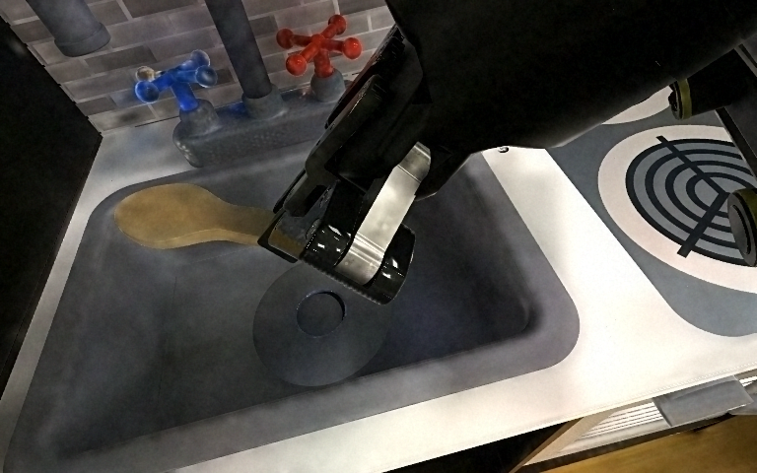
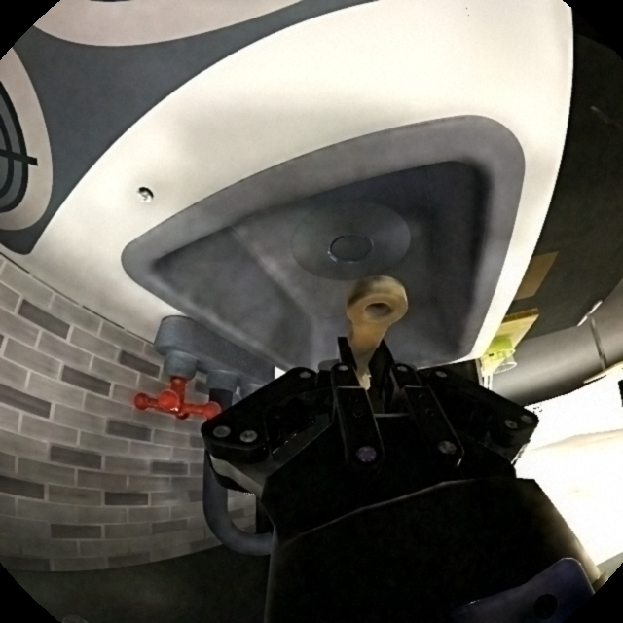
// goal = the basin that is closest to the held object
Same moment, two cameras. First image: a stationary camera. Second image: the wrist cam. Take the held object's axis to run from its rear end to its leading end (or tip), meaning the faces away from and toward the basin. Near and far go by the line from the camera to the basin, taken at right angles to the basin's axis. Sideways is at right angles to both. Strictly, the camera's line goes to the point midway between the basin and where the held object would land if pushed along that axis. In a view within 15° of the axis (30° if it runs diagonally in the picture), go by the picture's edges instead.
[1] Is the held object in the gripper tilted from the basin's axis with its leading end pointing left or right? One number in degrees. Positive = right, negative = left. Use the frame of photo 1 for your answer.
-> -6
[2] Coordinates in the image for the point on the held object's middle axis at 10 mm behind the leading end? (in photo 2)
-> [358, 368]
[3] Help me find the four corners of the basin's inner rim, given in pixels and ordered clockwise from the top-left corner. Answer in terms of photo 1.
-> [113, 202], [439, 121], [553, 328], [30, 469]
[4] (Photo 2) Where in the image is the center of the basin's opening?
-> [355, 329]
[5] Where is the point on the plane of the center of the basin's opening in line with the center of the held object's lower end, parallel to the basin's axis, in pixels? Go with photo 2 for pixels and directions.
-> [356, 335]
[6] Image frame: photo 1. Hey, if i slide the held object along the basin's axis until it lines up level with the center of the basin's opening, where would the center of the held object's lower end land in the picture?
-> [268, 253]
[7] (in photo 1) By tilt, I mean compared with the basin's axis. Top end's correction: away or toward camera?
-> away
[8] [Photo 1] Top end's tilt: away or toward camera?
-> toward
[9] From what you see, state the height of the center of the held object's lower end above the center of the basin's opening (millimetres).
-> 14.7 mm
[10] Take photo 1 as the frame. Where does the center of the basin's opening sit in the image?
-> [286, 251]
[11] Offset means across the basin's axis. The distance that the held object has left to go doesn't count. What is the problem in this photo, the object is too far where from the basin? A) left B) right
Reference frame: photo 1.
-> A
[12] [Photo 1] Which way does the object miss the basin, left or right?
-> left
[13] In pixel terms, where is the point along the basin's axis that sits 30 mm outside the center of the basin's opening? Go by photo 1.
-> [266, 216]
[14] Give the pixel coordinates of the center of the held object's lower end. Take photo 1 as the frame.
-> [258, 237]
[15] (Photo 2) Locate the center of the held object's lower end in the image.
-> [358, 355]
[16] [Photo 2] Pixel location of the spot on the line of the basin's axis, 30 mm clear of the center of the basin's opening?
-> [358, 372]
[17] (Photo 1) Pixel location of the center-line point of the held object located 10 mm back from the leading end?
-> [253, 225]
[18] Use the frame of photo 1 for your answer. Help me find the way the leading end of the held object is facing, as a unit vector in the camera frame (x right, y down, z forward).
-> [0.00, 0.61, 0.79]
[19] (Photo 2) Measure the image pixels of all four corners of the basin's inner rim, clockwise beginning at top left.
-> [138, 268], [493, 152], [456, 357], [312, 378]
